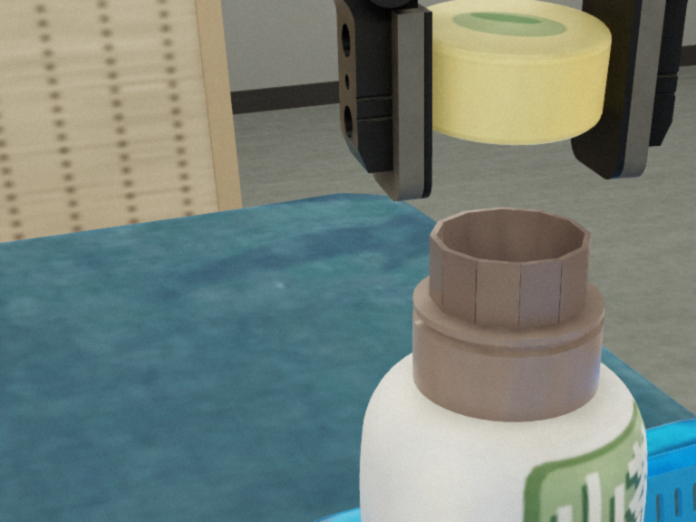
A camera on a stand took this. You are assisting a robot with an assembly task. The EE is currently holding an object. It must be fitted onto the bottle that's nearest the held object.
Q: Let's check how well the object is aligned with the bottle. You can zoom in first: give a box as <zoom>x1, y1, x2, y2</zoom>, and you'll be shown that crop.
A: <zoom>330, 20, 670, 360</zoom>
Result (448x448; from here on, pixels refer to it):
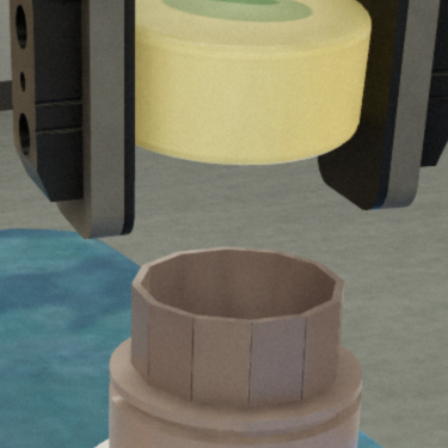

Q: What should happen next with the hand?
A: Swing the object's upper end 3° left and 6° to the far side, pivoting on its lower end. Shift the object 3 mm right and 1 mm to the far side. Then slide it straight on.

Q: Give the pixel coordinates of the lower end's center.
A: [226, 118]

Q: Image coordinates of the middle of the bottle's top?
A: [238, 282]

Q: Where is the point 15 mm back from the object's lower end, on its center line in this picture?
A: [234, 24]

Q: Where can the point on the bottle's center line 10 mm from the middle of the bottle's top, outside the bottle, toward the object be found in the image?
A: [240, 224]

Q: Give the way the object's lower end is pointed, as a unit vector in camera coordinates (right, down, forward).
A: [-0.01, 0.88, 0.48]

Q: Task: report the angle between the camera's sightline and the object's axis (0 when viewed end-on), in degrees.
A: 69°

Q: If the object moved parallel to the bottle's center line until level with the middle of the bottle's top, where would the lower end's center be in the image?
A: [220, 284]
